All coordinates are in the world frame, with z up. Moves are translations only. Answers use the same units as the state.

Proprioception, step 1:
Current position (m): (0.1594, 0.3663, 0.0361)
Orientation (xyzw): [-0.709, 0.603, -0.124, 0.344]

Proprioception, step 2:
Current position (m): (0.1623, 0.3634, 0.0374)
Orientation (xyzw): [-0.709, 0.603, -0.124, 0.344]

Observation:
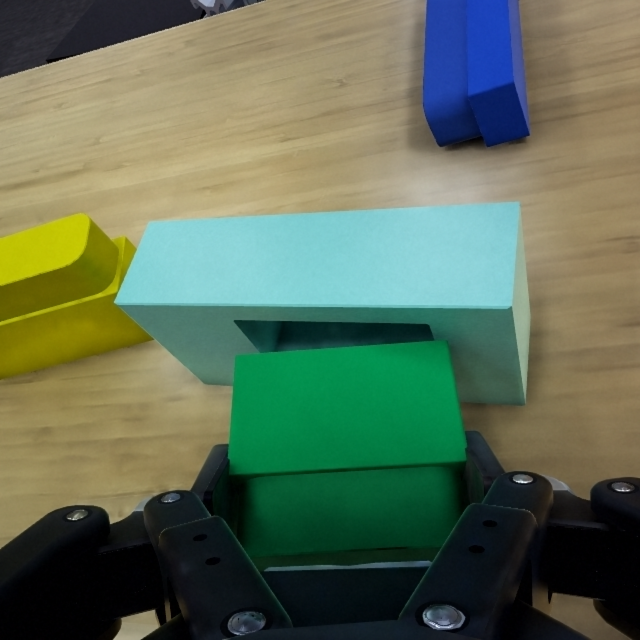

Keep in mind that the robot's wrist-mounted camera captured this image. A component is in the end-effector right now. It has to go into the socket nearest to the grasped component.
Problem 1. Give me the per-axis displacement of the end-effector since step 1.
(0.0029, -0.0029, 0.0013)

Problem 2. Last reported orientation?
[-0.709, 0.603, -0.124, 0.344]
